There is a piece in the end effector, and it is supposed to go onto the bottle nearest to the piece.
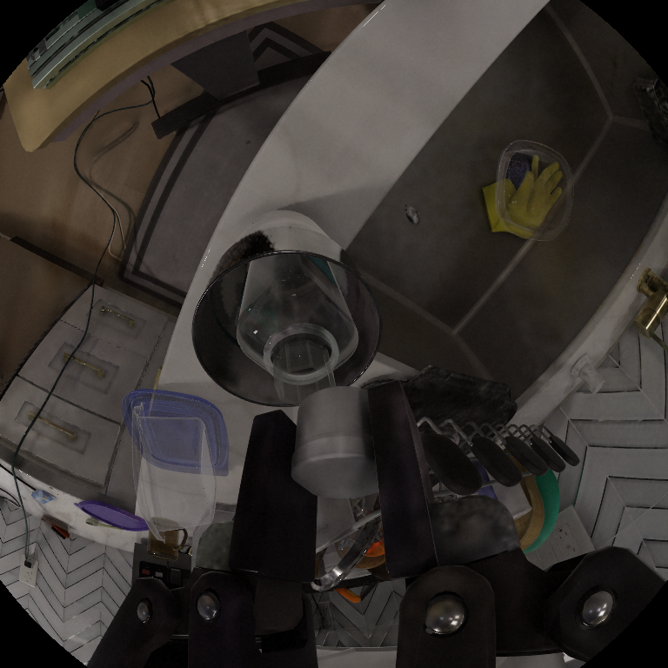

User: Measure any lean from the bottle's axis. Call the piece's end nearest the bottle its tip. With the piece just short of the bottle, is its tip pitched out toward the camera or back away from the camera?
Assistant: Back away from the camera
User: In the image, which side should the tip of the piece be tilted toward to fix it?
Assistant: Left
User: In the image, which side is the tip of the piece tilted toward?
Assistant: Right
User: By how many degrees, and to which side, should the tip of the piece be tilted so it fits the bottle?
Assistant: 10° to the left
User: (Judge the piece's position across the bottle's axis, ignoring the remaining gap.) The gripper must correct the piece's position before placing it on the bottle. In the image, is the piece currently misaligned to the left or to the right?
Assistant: To the right
